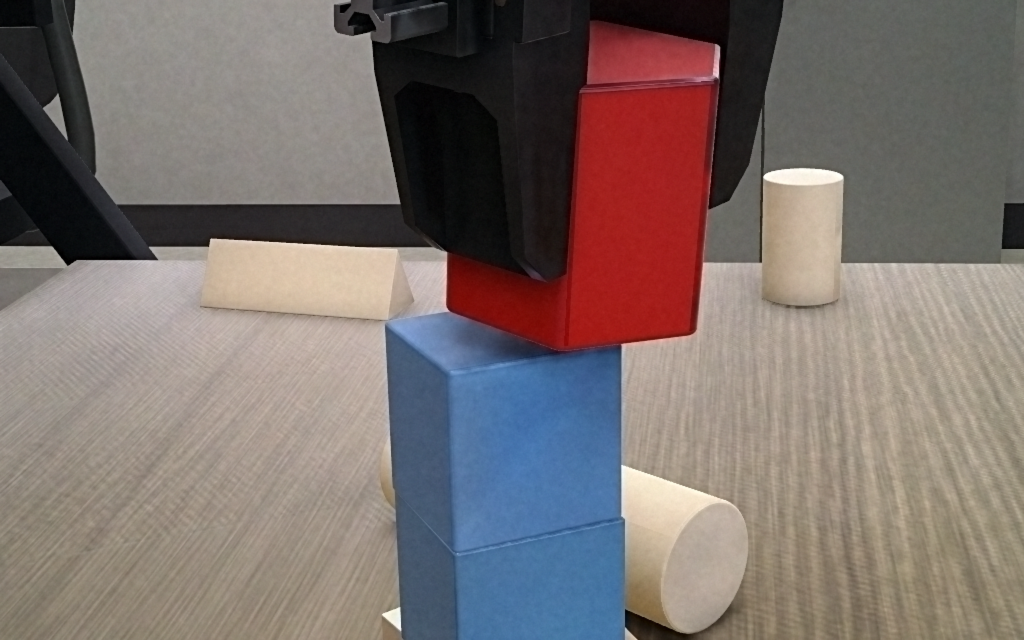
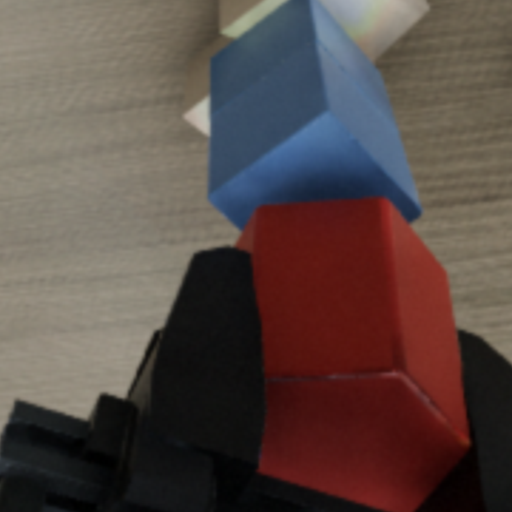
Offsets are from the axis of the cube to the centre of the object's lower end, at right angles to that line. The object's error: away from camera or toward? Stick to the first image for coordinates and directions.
Toward the camera.
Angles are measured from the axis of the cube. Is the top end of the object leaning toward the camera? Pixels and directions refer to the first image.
Yes
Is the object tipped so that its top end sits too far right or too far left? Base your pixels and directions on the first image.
right
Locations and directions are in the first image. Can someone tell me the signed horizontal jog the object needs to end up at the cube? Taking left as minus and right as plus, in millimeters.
-13 mm
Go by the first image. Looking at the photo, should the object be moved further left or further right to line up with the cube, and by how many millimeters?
Further left, 13 mm
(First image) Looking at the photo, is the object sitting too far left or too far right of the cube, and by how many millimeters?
Too far right, 13 mm
